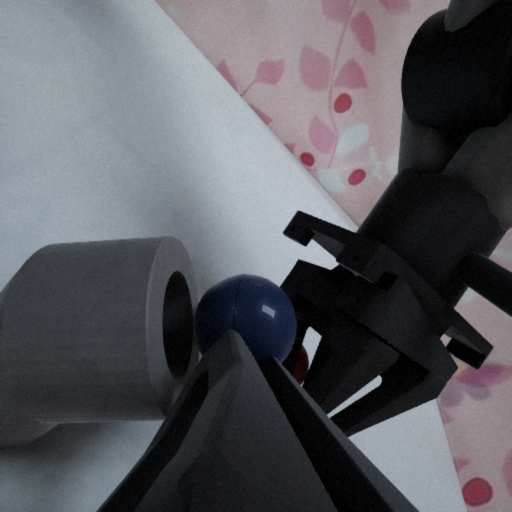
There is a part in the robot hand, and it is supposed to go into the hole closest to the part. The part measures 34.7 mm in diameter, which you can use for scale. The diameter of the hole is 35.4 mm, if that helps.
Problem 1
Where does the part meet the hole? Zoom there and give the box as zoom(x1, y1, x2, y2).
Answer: zoom(140, 230, 330, 420)
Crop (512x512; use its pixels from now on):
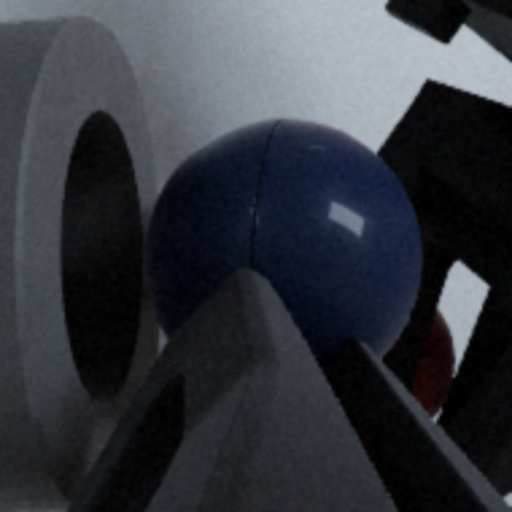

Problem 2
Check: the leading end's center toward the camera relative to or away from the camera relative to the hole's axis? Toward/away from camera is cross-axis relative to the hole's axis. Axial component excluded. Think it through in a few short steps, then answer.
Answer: Leading end at (151, 251), hole at (107, 253)
Gap along the axis ≈ 4.0 mm
Pushed straight in, it lands at (121, 252)
Its miss has a component of 13.8 px away from the camera
Scale that way ≈ 2.19 px/mm
Offset = 13.8 / 2.19 = 6.3 mm
=> away

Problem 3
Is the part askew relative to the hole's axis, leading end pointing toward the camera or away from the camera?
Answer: away

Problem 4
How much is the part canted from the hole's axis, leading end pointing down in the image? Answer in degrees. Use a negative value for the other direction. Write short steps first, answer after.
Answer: Leading end at (151, 251)
30 mm back along its center line: (383, 259)
If it were straight, that would be at (384, 239)
The difference has a component of 19.6 px down in the image
At about 8.1 px/mm, that's 19.6 / 8.1 = 2.4 mm
Its back end leans asin(2.4 / 30) = 5° that way, so its leading end points up in the image
=> -5

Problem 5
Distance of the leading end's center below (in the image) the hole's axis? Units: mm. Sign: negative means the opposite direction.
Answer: -0.1

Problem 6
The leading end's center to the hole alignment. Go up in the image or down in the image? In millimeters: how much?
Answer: down, 0.1 mm

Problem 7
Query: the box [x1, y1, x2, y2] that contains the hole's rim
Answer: [60, 110, 143, 404]

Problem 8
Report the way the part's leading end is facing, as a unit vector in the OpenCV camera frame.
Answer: [-0.98, 0.00, 0.18]

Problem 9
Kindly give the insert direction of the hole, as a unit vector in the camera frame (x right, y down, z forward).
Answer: [-0.99, 0.06, 0.08]

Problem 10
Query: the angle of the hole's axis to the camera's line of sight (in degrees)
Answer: 74°
